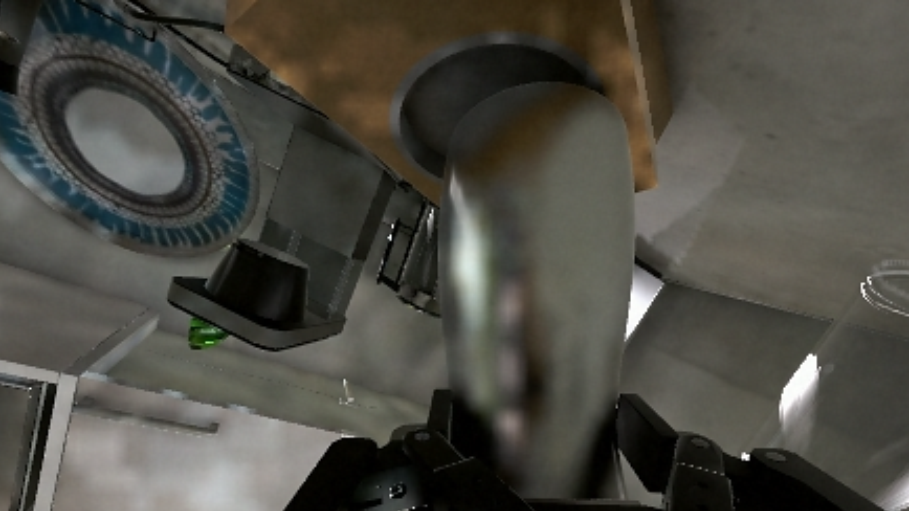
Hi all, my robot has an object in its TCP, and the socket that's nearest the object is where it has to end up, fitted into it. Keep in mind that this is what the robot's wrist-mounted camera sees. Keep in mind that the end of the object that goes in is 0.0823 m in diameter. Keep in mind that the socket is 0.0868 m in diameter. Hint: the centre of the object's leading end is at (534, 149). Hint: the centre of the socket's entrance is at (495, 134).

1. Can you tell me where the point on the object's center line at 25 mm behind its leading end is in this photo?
(533, 200)

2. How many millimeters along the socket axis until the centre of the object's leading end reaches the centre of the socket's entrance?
4.4 mm

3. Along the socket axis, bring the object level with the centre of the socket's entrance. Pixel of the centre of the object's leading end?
(533, 140)

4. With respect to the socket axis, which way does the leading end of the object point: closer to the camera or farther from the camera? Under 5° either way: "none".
none

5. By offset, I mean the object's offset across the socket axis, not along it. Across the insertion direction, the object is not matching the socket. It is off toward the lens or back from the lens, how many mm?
Back from the lens, 6.2 mm.

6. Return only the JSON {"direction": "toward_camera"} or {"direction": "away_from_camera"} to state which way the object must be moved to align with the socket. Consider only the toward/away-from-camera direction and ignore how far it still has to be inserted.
{"direction": "toward_camera"}
